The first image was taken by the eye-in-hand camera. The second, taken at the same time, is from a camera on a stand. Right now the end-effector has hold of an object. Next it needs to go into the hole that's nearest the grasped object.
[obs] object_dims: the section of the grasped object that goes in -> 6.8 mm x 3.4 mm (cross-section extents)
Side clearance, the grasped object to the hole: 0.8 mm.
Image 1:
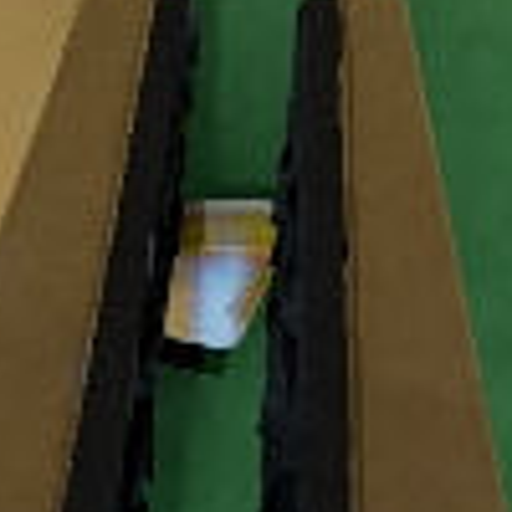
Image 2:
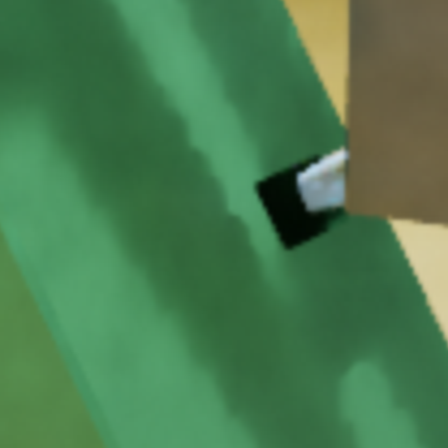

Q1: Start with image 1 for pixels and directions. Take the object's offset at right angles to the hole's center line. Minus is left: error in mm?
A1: 1 mm
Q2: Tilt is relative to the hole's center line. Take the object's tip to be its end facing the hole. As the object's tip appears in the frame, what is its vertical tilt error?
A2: Tip tilted down
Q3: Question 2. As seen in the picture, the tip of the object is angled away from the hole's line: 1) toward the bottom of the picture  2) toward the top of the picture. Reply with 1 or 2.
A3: 1
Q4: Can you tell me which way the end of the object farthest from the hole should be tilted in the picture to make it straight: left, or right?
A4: Right
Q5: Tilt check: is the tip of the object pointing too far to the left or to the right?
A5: right
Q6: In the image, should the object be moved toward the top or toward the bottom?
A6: Top
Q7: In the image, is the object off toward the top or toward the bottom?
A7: Bottom
